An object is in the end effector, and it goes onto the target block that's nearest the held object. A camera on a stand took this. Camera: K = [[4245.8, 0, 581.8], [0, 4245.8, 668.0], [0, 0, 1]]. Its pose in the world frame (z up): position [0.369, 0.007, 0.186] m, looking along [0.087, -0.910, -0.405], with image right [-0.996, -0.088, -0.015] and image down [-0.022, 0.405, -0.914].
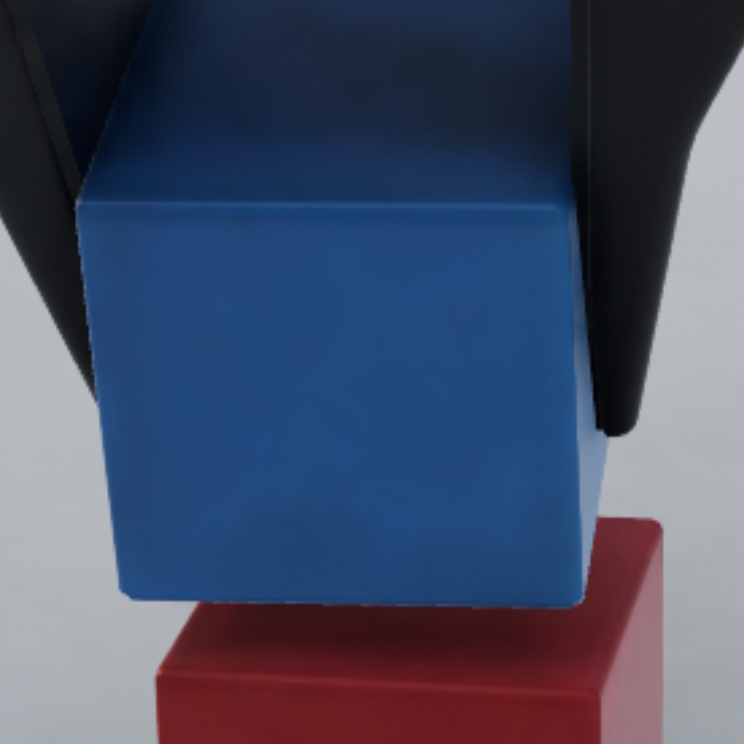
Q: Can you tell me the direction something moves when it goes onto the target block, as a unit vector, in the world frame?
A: [0.00, 0.00, -1.00]

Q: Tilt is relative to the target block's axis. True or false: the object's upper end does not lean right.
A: true

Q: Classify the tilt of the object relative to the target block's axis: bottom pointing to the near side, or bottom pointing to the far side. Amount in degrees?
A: 12 deg to the far side

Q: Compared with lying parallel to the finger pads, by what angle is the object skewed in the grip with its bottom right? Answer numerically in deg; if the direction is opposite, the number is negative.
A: 0

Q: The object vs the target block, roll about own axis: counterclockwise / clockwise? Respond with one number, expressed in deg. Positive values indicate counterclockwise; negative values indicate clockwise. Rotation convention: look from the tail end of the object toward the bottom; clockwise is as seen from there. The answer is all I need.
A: 4

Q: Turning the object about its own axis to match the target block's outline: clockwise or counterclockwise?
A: clockwise

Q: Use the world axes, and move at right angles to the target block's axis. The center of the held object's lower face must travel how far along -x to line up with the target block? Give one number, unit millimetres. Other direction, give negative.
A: 2.4

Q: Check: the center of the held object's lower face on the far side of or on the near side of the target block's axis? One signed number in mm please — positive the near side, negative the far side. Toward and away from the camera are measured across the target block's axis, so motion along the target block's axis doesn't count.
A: -0.6

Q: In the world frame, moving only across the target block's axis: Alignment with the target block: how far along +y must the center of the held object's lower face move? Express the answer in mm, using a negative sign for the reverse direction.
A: 0.3

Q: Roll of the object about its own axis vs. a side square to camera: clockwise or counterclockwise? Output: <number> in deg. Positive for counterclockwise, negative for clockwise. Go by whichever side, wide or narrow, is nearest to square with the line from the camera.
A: -10

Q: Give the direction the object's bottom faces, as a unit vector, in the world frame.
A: [0.00, -0.20, -0.98]
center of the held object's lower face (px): [379, 482]
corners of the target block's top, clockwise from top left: [256, 496], [667, 514], [600, 693], [148, 670]
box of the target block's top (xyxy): [148, 496, 667, 693]
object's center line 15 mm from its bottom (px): [364, 282]
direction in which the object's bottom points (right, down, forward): [0.04, 0.81, 0.58]
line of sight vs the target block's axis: 67 deg
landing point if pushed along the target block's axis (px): [383, 586]
